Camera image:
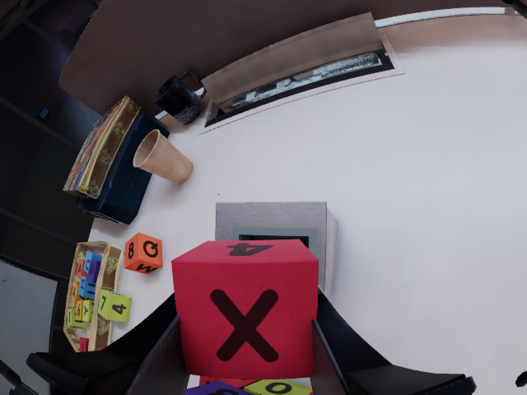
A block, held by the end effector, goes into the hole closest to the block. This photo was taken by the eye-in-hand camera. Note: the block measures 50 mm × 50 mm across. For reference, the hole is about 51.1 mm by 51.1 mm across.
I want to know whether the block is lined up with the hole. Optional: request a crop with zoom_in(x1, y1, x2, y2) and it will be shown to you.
zoom_in(180, 180, 360, 360)
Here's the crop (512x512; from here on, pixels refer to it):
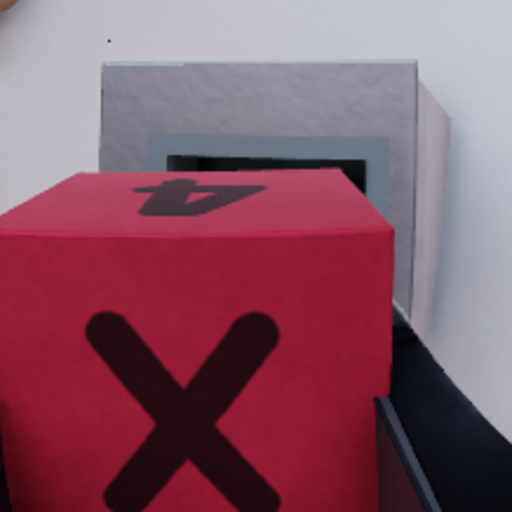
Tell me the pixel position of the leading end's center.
(210, 297)
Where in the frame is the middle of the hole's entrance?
(261, 258)
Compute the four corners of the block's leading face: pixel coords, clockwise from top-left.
(76, 171), (340, 167), (338, 406), (93, 406)
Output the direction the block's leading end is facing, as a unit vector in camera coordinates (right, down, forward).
[0.02, 0.04, 1.00]
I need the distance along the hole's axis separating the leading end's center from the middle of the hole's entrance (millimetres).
41.6 mm
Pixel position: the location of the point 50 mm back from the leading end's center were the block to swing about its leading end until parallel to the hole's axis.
(94, 384)
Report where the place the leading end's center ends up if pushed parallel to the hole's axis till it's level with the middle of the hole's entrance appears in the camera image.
(258, 259)
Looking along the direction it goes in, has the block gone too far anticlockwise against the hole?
Yes
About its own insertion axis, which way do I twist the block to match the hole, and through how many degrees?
Clockwise, through 2 degrees.
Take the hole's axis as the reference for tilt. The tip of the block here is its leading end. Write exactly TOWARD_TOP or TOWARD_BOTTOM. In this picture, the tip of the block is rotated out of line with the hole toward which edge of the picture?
TOWARD_TOP
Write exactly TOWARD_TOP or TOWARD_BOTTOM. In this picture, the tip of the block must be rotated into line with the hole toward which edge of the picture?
TOWARD_BOTTOM
